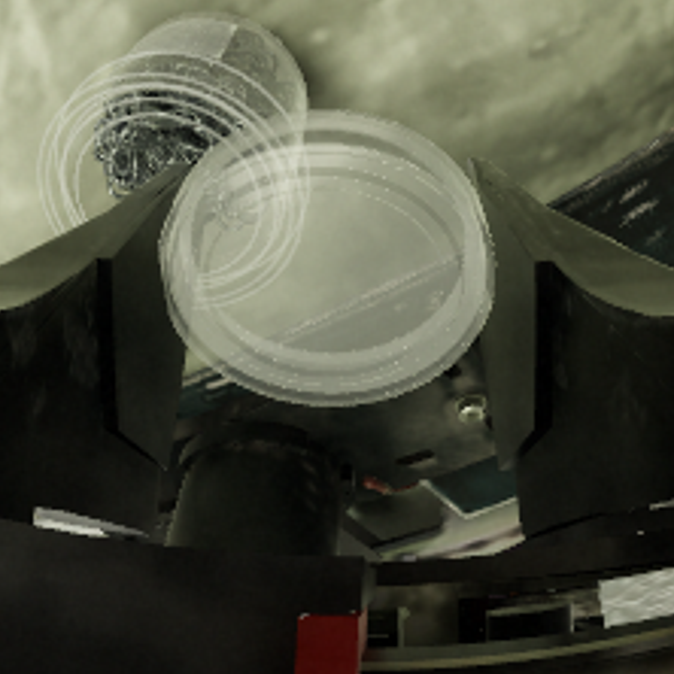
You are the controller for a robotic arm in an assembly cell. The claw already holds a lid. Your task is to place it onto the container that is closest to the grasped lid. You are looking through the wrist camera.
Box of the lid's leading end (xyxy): [171, 107, 485, 365]
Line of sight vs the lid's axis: 36°
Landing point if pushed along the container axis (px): (331, 204)
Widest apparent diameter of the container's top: 228 px
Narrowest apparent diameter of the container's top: 184 px
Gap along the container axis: 0.0167 m
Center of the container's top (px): (164, 203)
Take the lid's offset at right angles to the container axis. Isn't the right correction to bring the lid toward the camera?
No
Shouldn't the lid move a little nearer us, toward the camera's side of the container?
No
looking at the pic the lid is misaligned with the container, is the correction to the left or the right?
to the left
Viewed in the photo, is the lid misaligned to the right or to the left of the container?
Right
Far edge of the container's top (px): (148, 287)
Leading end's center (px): (327, 253)
